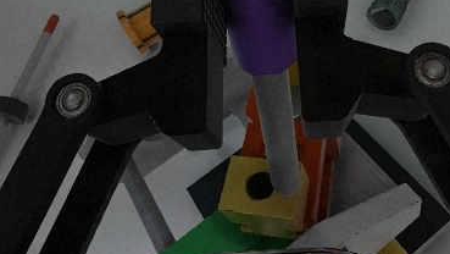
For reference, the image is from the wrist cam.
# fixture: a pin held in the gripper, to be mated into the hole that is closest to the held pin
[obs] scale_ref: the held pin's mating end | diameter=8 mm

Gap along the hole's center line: 6.6 mm
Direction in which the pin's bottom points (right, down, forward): [0.09, 0.72, 0.68]
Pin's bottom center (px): (287, 189)
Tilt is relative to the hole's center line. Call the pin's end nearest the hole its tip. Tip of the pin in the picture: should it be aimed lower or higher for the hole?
higher
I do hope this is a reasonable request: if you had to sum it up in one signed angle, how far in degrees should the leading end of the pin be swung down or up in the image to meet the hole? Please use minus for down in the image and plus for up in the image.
+10.8°
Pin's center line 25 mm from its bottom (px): (279, 135)
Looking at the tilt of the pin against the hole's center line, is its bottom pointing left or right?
Left
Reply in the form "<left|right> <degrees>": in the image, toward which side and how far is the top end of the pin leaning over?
right 6.8
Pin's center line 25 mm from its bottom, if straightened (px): (266, 153)
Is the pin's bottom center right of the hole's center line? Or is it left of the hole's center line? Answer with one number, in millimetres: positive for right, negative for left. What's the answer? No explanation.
9.9
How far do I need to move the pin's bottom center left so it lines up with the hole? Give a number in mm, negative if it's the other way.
9.9
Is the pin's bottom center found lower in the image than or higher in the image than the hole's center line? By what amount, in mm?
4.4 mm lower
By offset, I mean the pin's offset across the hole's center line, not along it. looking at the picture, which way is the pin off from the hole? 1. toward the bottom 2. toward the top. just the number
1
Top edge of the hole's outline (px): (260, 171)
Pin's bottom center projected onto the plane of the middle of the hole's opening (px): (291, 196)
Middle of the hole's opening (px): (260, 185)
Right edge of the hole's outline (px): (274, 184)
